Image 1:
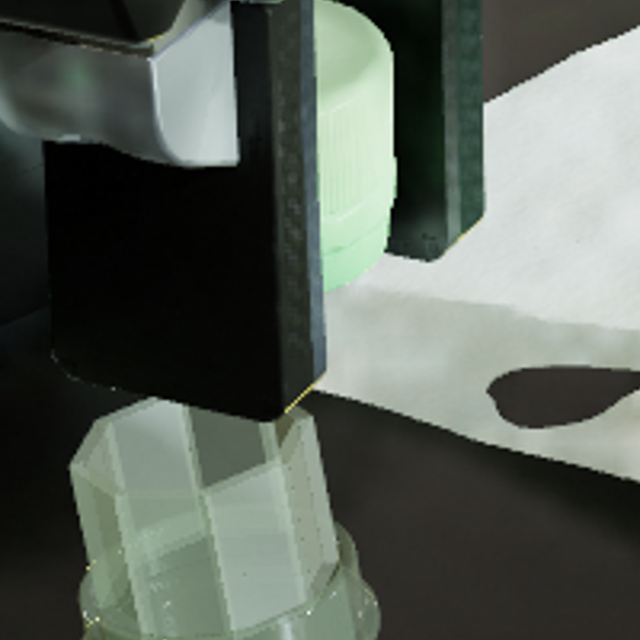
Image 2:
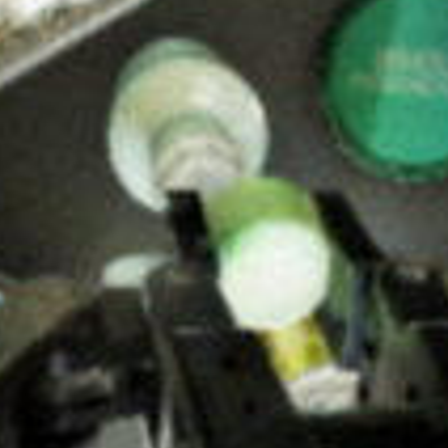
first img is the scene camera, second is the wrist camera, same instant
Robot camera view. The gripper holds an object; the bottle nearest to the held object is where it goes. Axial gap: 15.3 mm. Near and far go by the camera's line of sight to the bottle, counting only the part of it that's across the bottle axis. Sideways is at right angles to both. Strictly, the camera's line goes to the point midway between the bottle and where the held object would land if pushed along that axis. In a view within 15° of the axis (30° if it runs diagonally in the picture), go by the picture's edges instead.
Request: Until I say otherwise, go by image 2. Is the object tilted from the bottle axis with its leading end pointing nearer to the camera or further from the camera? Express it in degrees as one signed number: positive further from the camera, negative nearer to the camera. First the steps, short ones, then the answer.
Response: If it were straight, the object would be seen about 19° from end-on
It's seen about 30° from end-on
Its tail end leans 30 - 19 = 11° further from the camera, so its leading end points nearer to the camera
So: -11

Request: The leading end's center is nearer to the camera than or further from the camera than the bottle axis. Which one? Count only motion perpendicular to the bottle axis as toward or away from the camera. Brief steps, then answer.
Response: Image 2: leading end at [254, 232], bottle at [206, 198]
Image 1: leading end at [239, 234], bottle at [191, 440]
Let g be the gap along the axis, d the offset away from image 2's camera, and s the offset to the right in image 2
s ≈ 7.1 mm
In image 2 it looks 9.4 mm out along the axis: 0.28 g + 0.96 d - 0.07 s = 9.4
In image 1 it looks 16.2 mm out along the axis: 0.89 g - 0.09 d + 0.45 s = 16.2
Solving: g = 15.2 mm, d = 5.9 mm
So: Further

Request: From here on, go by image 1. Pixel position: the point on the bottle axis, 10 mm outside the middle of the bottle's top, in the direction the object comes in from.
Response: [170, 336]

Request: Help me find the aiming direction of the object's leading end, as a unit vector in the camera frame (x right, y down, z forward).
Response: [-0.04, 0.86, 0.50]

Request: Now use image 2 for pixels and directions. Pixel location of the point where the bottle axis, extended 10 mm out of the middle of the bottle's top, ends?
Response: [209, 211]

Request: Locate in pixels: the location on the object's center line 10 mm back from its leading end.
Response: [262, 256]

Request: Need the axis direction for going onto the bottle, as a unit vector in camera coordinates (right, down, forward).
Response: [0.04, -0.24, 0.97]

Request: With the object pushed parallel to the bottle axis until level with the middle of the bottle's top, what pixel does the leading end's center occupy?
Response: [244, 211]

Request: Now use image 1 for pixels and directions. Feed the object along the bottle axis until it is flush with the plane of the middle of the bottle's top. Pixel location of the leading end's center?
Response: [269, 394]

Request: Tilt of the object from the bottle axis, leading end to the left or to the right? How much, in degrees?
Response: 10 deg left
